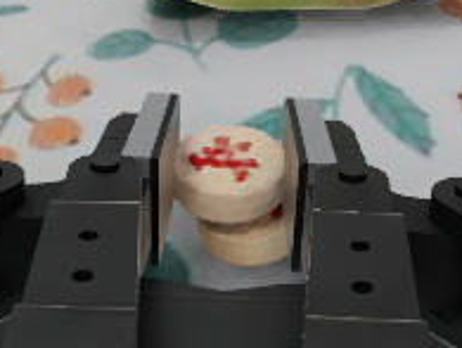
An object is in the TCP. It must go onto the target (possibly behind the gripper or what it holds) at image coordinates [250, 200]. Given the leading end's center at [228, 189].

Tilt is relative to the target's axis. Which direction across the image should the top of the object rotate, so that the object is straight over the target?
Left
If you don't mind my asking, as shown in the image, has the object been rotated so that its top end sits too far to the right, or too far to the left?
Its top end sits 9° too far to the right.
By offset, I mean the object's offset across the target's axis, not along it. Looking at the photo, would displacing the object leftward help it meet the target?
No
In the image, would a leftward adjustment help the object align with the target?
No
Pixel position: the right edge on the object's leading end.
[284, 186]
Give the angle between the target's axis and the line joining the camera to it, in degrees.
49°
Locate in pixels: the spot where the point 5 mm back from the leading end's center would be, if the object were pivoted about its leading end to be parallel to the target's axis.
[225, 171]
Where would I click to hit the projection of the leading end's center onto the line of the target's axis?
[248, 186]
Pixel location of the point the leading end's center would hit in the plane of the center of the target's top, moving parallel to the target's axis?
[231, 202]
